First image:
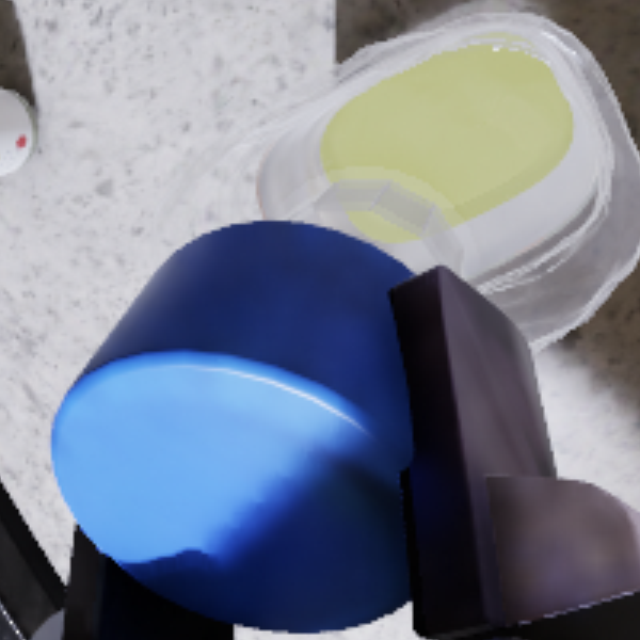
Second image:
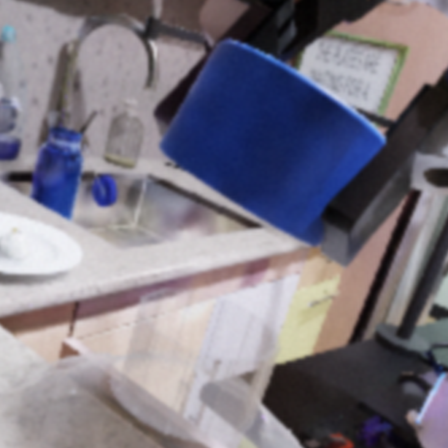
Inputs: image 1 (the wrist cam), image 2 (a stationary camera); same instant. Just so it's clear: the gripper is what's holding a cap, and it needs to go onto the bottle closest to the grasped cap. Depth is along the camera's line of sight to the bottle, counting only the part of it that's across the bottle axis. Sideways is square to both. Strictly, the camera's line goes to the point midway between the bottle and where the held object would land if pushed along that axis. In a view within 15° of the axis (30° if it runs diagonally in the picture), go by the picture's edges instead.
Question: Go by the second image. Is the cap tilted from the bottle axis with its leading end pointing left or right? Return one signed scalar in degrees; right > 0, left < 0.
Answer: -15
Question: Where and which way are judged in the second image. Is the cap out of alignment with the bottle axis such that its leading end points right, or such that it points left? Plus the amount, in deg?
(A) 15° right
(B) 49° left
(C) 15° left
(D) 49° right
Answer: C
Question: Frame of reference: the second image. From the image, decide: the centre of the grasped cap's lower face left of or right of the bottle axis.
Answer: left
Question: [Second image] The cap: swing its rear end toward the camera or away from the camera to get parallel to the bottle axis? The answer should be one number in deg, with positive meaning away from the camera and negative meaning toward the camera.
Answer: -8
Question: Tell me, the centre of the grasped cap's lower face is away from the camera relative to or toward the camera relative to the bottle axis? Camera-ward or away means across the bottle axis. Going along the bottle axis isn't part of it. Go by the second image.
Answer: toward
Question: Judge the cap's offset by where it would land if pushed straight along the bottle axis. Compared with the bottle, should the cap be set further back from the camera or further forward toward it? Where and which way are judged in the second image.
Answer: Further back
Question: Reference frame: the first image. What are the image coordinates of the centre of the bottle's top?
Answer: (347, 312)
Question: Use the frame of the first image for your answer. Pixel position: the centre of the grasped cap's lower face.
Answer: (299, 364)
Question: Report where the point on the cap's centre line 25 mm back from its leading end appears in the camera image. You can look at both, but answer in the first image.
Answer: (240, 511)
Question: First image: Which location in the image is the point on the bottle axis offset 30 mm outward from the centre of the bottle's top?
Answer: (307, 384)
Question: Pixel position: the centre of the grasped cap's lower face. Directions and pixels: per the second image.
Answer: (237, 198)
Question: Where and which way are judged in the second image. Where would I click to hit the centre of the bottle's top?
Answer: (209, 321)
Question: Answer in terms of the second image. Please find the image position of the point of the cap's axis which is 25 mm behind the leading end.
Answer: (299, 97)
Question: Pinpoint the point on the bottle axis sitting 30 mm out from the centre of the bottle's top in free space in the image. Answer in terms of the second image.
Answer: (246, 206)
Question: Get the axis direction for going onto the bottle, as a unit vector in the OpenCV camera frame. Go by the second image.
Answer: [-0.27, 0.90, 0.34]
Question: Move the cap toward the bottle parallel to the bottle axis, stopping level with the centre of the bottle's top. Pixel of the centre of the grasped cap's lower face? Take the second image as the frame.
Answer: (199, 322)
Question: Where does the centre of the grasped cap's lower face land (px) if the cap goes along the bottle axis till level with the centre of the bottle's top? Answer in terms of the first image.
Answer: (344, 292)
